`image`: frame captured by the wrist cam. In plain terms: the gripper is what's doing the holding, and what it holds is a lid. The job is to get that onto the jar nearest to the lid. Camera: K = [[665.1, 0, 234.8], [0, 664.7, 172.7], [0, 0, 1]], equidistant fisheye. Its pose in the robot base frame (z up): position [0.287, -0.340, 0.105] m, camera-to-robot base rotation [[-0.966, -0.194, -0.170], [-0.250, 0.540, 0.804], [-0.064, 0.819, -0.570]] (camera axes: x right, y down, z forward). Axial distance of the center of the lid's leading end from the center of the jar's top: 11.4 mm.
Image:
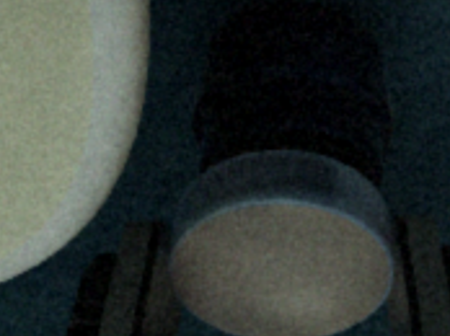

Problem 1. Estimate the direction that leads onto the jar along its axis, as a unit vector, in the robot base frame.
[0.00, 0.00, -1.00]

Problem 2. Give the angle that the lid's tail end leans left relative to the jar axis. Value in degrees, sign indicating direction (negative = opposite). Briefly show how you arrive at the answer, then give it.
Leading end at [281, 230]
10 mm back along its center line: [281, 272]
If it were straight, that would be at [280, 278]
The difference has a component of 0.7 px right
At about 5.62 px/mm, that's 0.7 / 5.62 = 0.1 mm
Its tail end leans asin(0.1 / 10) = 1° that way, so its leading end points left
Answer: -1

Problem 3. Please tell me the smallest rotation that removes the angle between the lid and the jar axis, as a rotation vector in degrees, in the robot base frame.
[-12, -3, 0]

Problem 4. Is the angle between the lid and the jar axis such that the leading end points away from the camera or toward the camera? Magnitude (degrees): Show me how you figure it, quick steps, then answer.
Leading end at [281, 230]
10 mm back along its center line: [281, 272]
If it were straight, that would be at [280, 278]
The difference has a component of 5.3 px toward the camera
At about 2.47 px/mm, that's 5.3 / 2.47 = 2.1 mm
Its tail end leans asin(2.1 / 10) = 12° that way, so its leading end points away from the camera
Answer: Away, 12°

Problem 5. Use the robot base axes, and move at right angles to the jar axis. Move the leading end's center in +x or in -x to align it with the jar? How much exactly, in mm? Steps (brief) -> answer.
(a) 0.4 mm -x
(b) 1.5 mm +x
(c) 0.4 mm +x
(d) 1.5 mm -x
Move right ≈ 1.6 mm, along [-0.95, -0.30, 0.00]
Move away from the camera ≈ -0.1 mm, along [-0.30, 0.95, 0.00]
x: 1.6 × -0.95 + -0.1 × -0.3 = -1.5 mm
Answer: d

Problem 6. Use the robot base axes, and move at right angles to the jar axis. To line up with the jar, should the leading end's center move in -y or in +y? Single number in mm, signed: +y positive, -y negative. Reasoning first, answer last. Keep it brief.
Move right ≈ 1.6 mm, along [-0.95, -0.30, 0.00]
Move away from the camera ≈ -0.1 mm, along [-0.30, 0.95, 0.00]
y: 1.6 × -0.3 + -0.1 × 0.95 = -0.6 mm
Answer: -0.6

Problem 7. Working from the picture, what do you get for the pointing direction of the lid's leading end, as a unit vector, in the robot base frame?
[-0.05, 0.21, -0.98]

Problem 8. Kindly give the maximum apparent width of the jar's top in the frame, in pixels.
183 px

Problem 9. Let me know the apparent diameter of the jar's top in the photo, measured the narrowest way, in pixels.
104 px

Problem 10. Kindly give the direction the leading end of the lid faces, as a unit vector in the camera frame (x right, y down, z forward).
[0.06, -0.68, 0.73]

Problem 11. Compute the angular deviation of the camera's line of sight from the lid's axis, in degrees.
48°

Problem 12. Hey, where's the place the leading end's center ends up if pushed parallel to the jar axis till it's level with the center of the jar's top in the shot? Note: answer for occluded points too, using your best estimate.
[283, 180]
